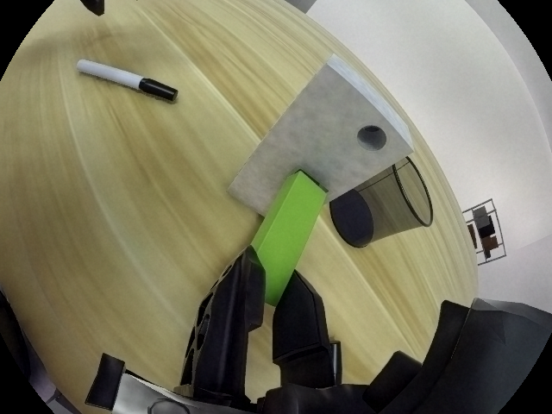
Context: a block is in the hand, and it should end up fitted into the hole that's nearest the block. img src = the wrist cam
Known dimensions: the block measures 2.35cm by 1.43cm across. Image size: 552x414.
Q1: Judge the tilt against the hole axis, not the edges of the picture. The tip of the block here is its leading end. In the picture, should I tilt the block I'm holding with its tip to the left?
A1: Yes
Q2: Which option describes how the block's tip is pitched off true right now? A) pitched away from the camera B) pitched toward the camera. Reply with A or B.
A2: B
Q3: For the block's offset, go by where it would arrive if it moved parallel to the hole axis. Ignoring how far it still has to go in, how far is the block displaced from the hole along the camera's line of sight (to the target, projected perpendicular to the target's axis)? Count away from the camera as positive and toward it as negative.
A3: -4.7 mm
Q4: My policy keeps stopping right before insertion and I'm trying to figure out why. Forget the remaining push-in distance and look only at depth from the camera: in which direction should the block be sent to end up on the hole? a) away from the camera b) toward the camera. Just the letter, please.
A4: a
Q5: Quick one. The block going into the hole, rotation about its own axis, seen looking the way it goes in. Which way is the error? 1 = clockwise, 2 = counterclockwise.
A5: 1
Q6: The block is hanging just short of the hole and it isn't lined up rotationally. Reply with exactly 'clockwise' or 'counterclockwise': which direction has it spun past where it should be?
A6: clockwise
